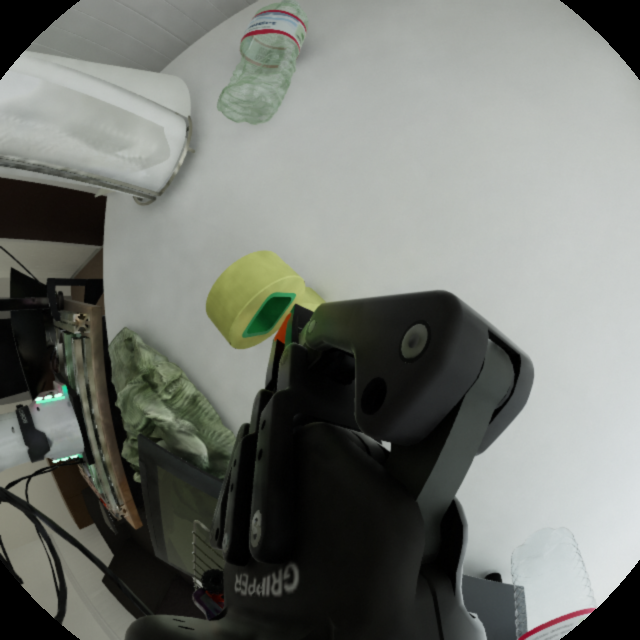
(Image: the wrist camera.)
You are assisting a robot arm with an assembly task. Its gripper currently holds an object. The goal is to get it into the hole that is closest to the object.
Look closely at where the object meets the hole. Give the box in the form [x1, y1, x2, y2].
[210, 270, 310, 370]
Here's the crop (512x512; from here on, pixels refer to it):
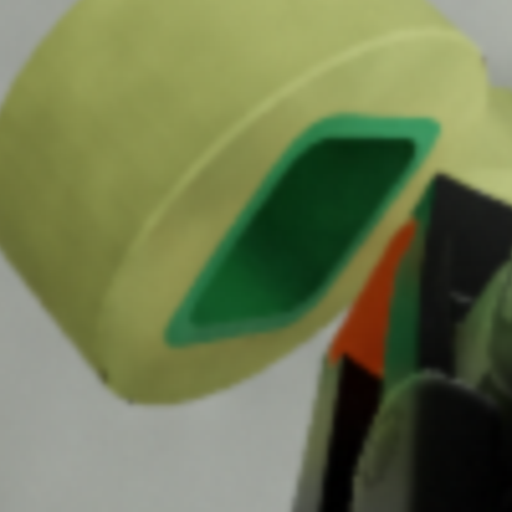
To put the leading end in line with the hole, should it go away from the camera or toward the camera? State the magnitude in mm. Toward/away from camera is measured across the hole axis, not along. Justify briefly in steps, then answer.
Leading end at [384, 268], hole at [305, 231]
Gap along the axis ≈ 7.5 mm
Pushed straight in, it lands at [336, 217]
Its miss has a component of 10.9 px away from the camera
Scale that way ≈ 4.01 px/mm
Offset = 10.9 / 4.01 = 2.7 mm
So: 2.7 mm toward
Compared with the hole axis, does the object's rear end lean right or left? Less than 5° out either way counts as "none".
right
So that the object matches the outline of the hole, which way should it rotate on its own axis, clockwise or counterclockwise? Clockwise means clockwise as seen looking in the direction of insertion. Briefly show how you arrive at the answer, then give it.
Across its leading end, its midline runs from [346, 335] to [426, 197]
Matched to the hole, that would run from [341, 339] to [431, 194]
So it's rolled about 8° counterclockwise
So: clockwise
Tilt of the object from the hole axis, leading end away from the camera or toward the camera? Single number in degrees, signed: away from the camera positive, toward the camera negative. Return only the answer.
-11
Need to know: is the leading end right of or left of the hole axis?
right
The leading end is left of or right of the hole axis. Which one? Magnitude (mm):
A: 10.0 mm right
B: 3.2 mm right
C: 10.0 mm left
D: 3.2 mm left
B
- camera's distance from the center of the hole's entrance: 13.9 cm
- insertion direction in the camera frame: [-0.69, -0.67, 0.27]
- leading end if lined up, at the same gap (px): [354, 284]
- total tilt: 15°
